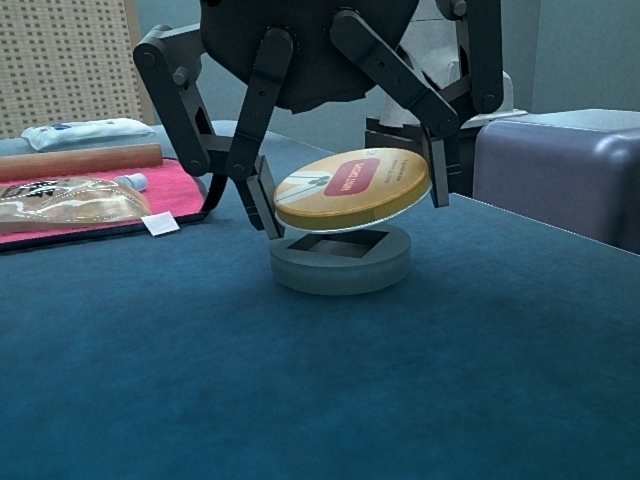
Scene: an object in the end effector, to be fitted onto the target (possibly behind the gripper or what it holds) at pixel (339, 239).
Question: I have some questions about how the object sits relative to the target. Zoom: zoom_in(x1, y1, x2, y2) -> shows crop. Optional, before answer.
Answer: zoom_in(240, 50, 560, 370)
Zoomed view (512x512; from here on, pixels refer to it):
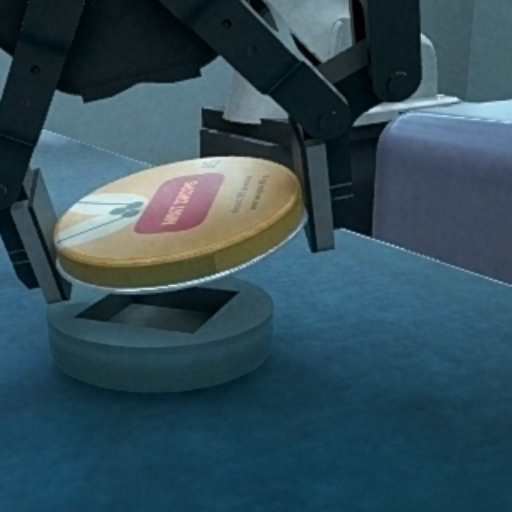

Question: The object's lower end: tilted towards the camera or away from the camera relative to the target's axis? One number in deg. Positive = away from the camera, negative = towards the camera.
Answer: +9

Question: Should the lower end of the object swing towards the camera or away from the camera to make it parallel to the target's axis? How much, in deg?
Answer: 9° towards

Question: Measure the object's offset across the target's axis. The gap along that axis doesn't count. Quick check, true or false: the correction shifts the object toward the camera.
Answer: False

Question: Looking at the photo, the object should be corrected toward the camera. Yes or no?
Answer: No

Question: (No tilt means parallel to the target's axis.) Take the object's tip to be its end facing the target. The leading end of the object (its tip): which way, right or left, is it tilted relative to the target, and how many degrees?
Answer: Right, 10°

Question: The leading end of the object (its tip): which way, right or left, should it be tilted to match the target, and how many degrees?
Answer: Left, 10°

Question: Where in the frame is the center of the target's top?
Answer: (159, 303)

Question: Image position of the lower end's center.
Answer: (179, 230)

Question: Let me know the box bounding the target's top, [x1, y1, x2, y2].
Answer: [45, 270, 273, 347]

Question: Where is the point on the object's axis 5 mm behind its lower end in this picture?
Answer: (175, 215)

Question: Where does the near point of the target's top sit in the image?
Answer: (158, 347)

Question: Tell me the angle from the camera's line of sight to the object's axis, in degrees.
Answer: 67

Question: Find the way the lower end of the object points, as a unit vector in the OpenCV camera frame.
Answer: [0.23, 0.86, 0.46]

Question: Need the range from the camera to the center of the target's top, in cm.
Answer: 26.1 cm

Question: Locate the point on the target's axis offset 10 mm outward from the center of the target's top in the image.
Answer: (158, 274)

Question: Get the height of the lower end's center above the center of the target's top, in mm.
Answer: 26.8

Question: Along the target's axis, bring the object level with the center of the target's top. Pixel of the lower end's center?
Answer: (181, 312)

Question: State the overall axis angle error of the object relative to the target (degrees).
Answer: 14
